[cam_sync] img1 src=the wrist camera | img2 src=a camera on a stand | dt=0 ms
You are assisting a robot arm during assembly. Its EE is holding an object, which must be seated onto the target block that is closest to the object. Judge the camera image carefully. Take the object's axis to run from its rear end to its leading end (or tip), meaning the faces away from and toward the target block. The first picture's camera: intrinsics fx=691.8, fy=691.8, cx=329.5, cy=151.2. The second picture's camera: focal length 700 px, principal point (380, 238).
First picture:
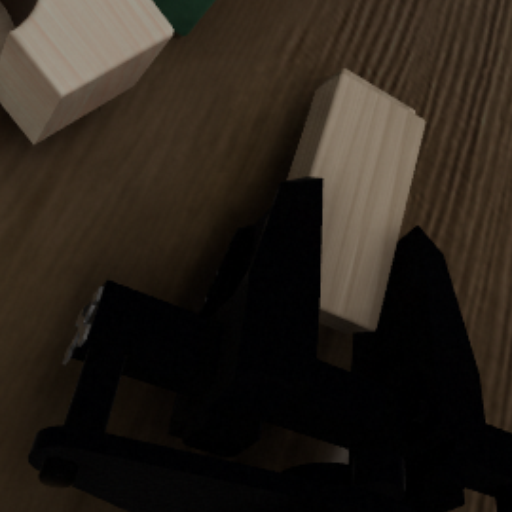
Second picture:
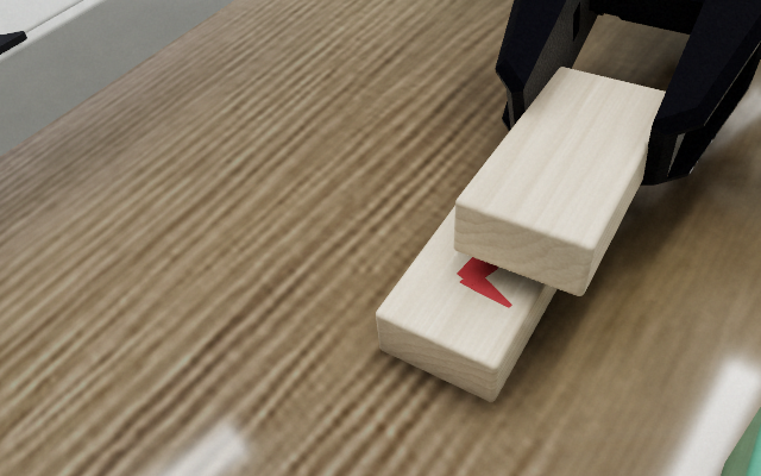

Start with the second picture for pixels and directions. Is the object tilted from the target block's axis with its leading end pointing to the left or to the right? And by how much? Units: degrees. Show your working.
Leading end at (565, 192)
10 mm back along its center line: (571, 156)
If it were straight, that would be at (570, 158)
The difference has a component of 1.0 px to the right
At about 4.83 px/mm, that's 1.0 / 4.83 = 0.2 mm
Its rear end leans asin(0.2 / 10) = 1° that way, so its leading end points to the left
So: Left, 1°
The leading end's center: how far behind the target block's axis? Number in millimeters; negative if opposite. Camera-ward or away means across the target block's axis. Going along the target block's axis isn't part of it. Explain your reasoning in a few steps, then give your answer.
The second picture: leading end at (565, 192), target block at (495, 243)
The first picture: leading end at (329, 206), target block at (361, 170)
Let g be the gap along the axis, d the offset away from the second picture's camera, and s the offset to the right in the second picture
s ≈ 13.8 mm
In the second picture it looks 12.2 mm out along the axis: 0.68 g + 0.74 d - 0.05 s = 12.2
In the first picture it looks -11.5 mm out along the axis: 0.63 g - 0.39 d - 0.67 s = -11.5
Solving: g = 4.6 mm, d = 13.2 mm
So: 13.2
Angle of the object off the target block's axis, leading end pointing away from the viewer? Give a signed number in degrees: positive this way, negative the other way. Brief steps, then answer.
If it were straight, the object would be seen about 47° from end-on
It's seen about 51° from end-on
Its rear end leans 51 - 47 = 4° away from the viewer, so its leading end points toward the viewer
So: -4
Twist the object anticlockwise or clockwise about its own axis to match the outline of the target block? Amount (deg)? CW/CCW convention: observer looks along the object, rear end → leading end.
Clockwise, 1°
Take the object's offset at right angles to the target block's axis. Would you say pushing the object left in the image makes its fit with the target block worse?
No
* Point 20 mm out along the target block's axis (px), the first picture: (405, 147)
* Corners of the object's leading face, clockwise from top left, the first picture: (315, 88), (397, 134), (345, 334), (248, 294)
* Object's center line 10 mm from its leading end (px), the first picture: (350, 198)
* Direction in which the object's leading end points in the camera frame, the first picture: [-0.51, 0.25, 0.82]
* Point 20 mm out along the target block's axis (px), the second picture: (499, 175)
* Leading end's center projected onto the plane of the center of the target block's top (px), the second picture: (562, 207)
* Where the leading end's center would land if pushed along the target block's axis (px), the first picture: (320, 211)
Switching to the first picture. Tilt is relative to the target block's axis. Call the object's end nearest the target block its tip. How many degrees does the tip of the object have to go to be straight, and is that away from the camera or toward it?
3°, toward the camera
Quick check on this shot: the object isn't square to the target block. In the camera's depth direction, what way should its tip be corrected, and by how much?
Toward the camera, 3°
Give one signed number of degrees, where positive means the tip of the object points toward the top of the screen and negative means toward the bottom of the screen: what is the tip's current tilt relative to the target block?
3
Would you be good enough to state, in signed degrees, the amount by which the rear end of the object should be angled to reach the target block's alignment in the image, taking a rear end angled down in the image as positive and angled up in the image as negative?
-3°
